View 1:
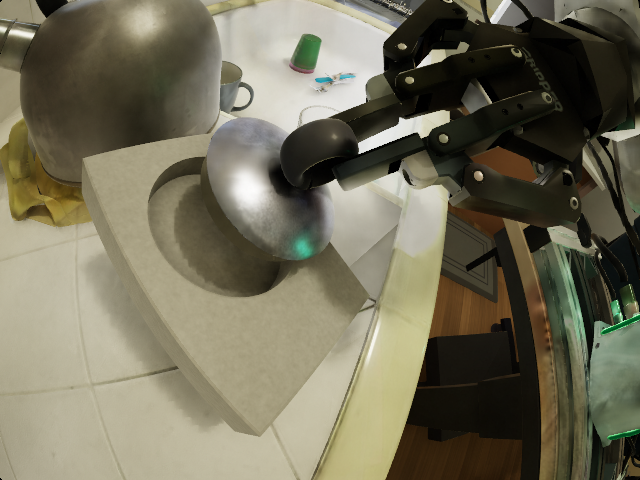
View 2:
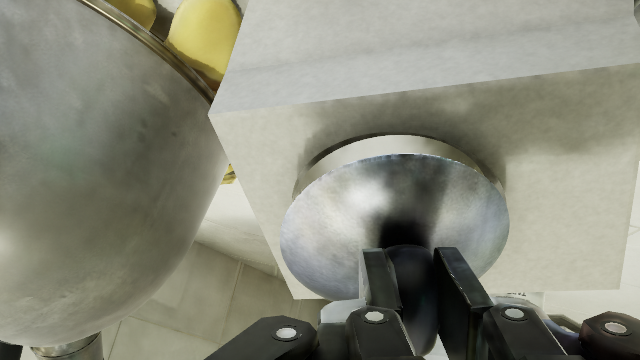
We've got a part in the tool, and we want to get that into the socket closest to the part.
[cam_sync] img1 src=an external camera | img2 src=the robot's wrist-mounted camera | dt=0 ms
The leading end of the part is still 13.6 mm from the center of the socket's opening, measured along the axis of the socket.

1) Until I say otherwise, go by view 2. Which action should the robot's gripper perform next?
Swing the part's rear end 9° left and 2° to the far side, pivoting on its leading end. Shift the part 2 mm right and 15 mm to the far side. Then slide it straight in.
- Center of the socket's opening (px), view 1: (228, 217)
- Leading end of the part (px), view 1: (263, 194)
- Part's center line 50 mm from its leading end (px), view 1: (343, 136)
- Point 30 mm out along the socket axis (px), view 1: (259, 178)
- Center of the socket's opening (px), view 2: (396, 213)
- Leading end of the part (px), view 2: (389, 213)
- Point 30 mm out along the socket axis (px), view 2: (392, 279)
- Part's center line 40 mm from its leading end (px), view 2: (404, 311)
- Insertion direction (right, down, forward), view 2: [0.13, -0.70, 0.70]
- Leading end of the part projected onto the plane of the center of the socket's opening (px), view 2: (391, 185)
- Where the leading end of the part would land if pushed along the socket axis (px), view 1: (250, 209)
